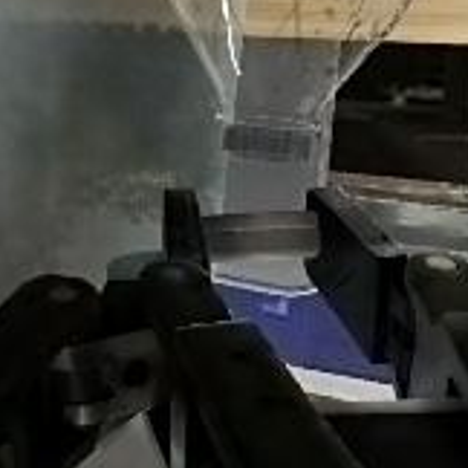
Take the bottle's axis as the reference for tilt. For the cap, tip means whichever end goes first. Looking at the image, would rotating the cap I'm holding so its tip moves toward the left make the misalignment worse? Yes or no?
Yes
